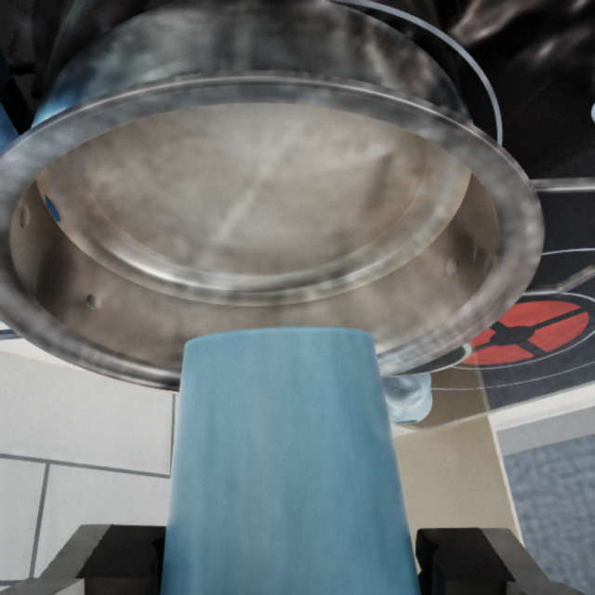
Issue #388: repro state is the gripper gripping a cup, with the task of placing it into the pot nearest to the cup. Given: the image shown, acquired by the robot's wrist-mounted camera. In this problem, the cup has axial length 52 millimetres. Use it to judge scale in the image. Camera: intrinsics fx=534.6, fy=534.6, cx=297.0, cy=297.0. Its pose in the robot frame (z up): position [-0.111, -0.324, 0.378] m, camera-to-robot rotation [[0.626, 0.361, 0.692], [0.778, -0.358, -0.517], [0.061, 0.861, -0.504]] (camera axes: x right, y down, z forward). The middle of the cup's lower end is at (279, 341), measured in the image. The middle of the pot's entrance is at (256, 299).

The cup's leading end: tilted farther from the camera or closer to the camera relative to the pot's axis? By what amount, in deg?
Closer, 18°
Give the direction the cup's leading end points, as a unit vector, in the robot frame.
[-0.24, 0.20, -0.95]
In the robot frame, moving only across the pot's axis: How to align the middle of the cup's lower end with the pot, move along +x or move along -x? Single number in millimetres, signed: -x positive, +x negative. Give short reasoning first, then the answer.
Move right ≈ -3.9 mm, along [0.65, 0.76, 0.00]
Move farther from the camera ≈ 4.2 mm, along [0.76, -0.65, 0.00]
x: -3.9 × 0.65 + 4.2 × 0.76 = 0.7 mm
So: -0.7
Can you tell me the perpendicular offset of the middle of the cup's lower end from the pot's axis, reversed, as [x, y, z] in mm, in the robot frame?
[0.7, -5.7, 0.0]
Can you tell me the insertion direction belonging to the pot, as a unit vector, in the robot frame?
[0.00, 0.00, -1.00]
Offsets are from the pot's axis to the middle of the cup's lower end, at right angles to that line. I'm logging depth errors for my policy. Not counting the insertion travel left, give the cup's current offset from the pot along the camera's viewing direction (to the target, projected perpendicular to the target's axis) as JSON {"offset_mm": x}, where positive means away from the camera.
{"offset_mm": -4.2}
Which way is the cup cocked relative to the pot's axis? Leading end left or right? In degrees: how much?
0°
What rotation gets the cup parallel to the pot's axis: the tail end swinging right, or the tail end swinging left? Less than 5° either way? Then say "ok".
ok
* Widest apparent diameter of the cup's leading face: 190 px
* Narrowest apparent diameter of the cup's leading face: 25 px
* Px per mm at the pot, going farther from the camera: 2.7
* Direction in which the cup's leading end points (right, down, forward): [-0.05, -0.98, 0.21]
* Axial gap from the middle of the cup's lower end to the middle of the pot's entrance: 10.8 mm
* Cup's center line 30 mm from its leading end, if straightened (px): (288, 530)
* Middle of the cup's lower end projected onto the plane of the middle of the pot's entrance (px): (276, 287)
